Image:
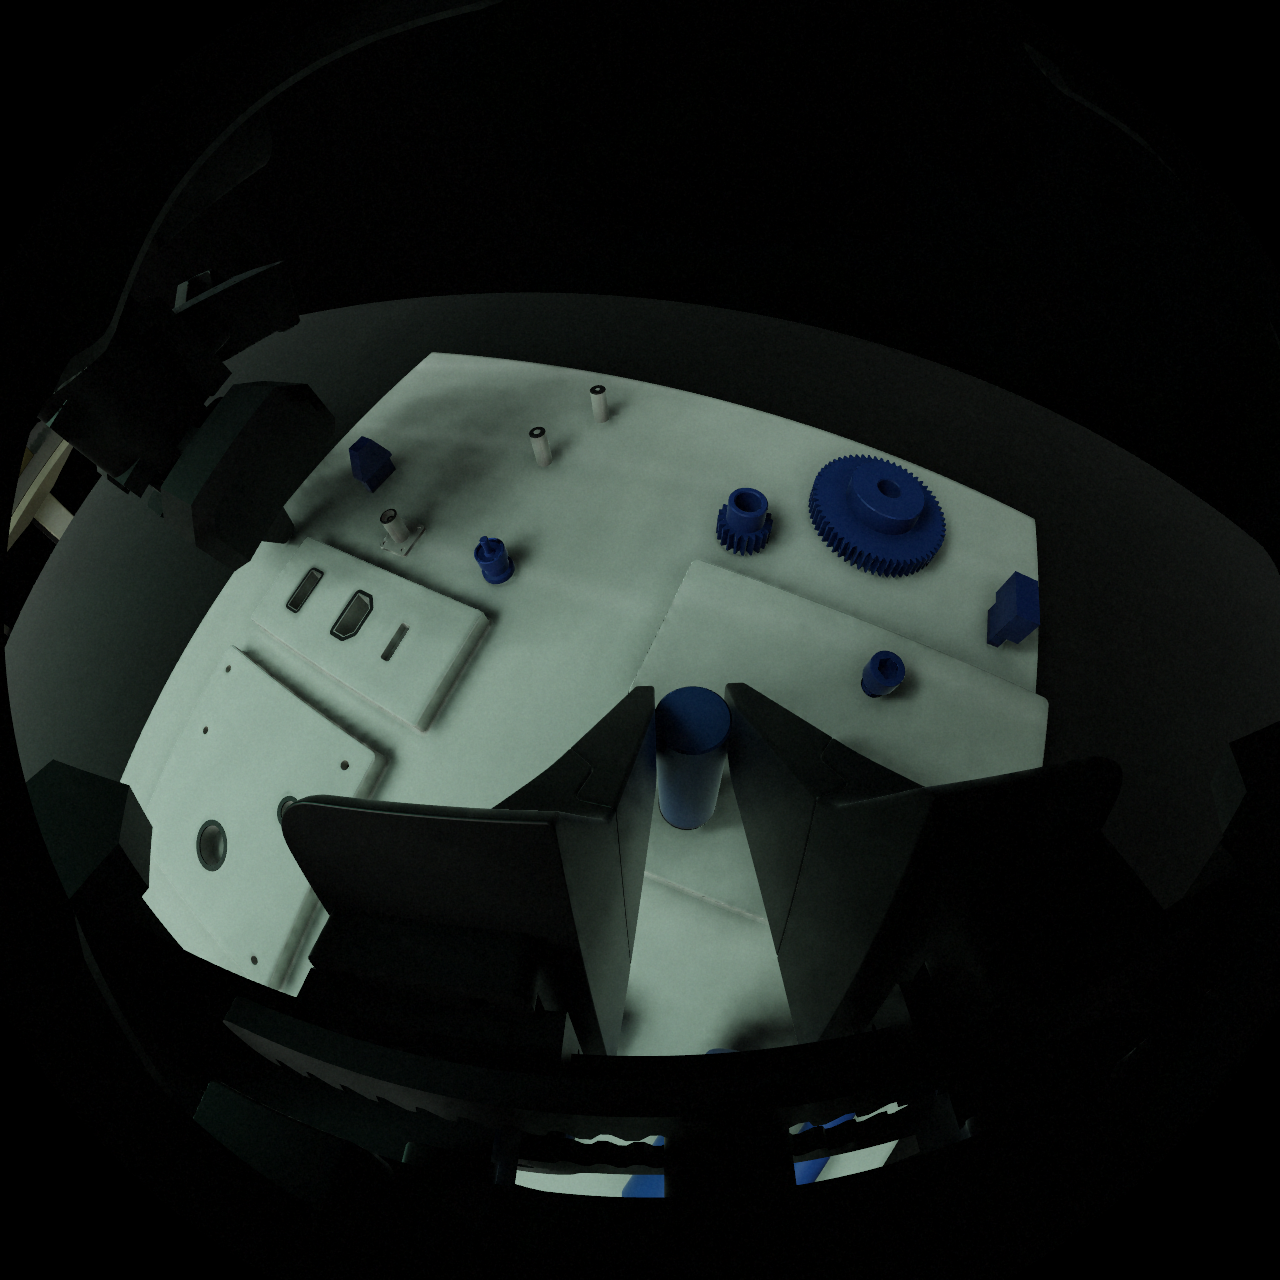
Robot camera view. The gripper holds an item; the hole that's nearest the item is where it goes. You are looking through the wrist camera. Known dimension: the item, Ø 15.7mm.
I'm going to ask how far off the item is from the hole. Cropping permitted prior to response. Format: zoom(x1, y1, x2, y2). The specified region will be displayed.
zoom(570, 680, 770, 880)
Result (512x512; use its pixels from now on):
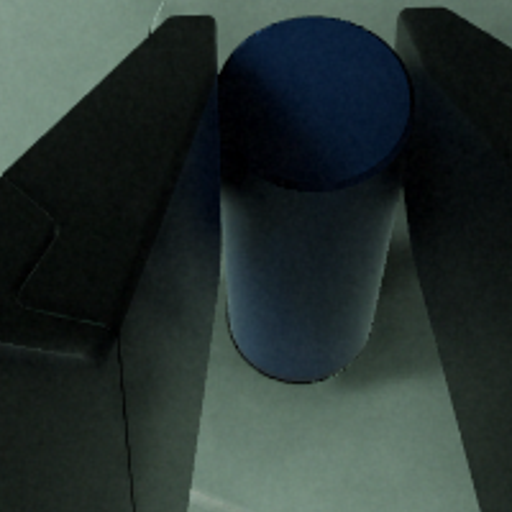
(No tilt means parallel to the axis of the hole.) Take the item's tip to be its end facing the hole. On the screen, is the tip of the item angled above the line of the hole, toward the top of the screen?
No
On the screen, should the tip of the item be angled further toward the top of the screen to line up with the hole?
Yes
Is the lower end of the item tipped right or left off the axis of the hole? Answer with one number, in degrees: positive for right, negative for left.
0
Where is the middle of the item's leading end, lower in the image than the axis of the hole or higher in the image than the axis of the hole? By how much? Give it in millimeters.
1.5 mm lower
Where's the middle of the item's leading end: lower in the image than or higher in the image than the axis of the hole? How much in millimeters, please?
1.5 mm lower
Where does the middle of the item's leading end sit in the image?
x=300, y=315
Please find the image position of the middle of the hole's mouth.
x=300, y=311
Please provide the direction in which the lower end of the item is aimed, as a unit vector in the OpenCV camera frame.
[0.06, 0.62, 0.78]
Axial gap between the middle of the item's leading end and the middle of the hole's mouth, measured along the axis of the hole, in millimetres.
Unclear when looking along the axis: about 0 to 15 mm. A look from the side would help.
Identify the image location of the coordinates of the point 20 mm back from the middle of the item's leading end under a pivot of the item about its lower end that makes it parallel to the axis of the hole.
x=308, y=287
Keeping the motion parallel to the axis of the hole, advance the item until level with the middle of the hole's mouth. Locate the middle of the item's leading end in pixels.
x=298, y=324
